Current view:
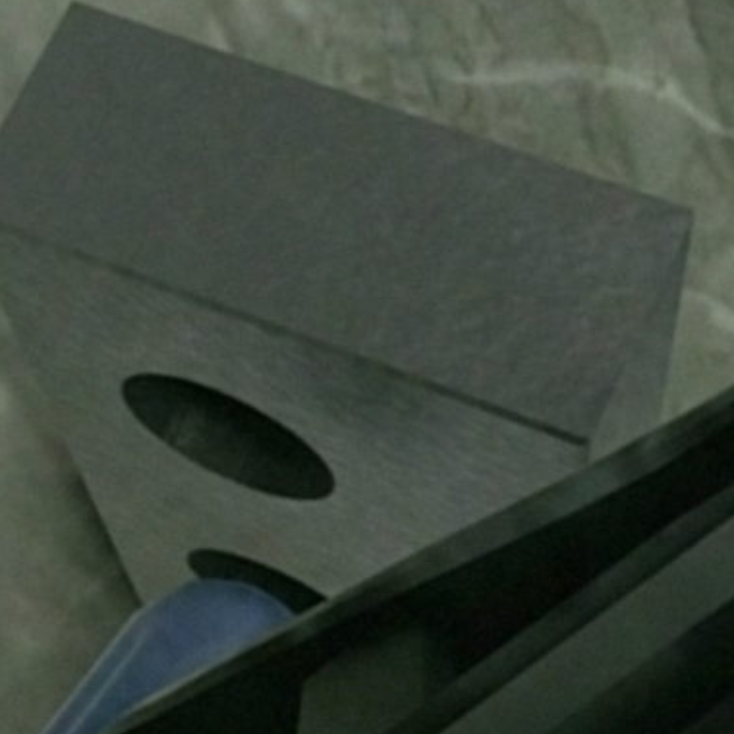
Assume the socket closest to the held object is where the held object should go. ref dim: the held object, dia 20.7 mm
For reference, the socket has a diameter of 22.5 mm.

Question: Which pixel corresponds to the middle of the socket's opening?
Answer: (227, 438)
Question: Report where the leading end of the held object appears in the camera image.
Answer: (272, 617)
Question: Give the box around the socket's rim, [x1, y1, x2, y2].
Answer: [121, 373, 335, 500]
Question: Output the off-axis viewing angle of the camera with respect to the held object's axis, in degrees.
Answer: 73°
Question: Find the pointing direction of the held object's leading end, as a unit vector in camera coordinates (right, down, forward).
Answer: [0.58, -0.76, 0.30]
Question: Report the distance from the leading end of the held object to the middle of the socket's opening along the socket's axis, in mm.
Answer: 14 mm
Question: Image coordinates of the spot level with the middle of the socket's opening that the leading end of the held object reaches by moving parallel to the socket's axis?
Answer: (334, 491)
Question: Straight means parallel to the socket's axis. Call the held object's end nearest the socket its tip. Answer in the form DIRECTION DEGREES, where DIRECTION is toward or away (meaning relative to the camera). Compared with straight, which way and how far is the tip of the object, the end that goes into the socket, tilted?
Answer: away 2
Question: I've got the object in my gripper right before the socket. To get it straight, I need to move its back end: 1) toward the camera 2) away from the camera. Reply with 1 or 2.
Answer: 2
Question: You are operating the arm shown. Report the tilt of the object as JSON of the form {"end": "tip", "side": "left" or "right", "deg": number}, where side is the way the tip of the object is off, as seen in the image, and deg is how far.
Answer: {"end": "tip", "side": "right", "deg": 10}
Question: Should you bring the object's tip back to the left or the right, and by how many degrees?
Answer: The left, 10°
